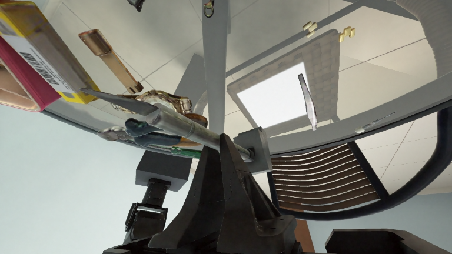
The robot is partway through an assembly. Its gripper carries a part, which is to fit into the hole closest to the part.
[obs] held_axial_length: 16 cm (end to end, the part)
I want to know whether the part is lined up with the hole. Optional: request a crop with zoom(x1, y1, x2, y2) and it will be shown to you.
zoom(200, 110, 300, 210)
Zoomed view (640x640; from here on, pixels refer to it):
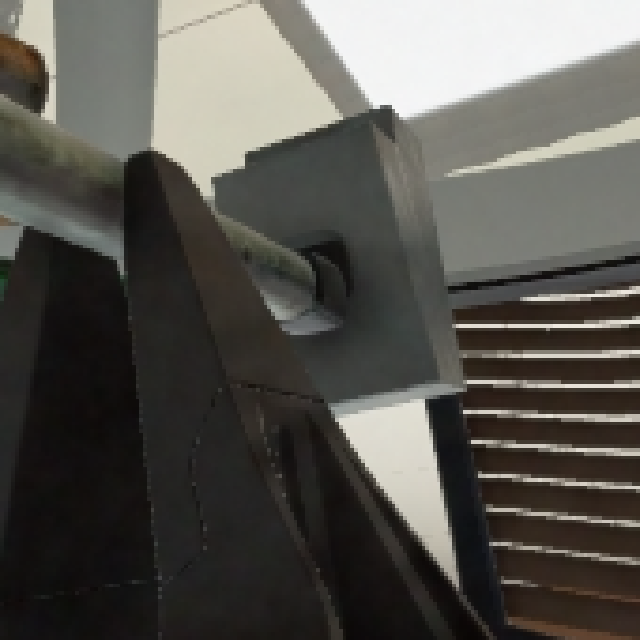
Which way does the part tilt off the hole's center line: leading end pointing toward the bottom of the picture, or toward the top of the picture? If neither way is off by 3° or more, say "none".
none
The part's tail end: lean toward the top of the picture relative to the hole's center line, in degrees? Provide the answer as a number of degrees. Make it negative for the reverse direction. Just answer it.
1.0
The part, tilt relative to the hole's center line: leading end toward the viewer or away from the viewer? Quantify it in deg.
0.6° toward
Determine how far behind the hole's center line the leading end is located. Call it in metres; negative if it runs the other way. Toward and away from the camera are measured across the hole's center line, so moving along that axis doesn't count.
-0.0041
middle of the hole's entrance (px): (309, 271)
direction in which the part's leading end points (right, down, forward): [0.52, 0.34, 0.78]
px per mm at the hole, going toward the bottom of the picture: 4.8
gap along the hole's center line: 0.0024 m
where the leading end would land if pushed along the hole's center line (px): (318, 301)
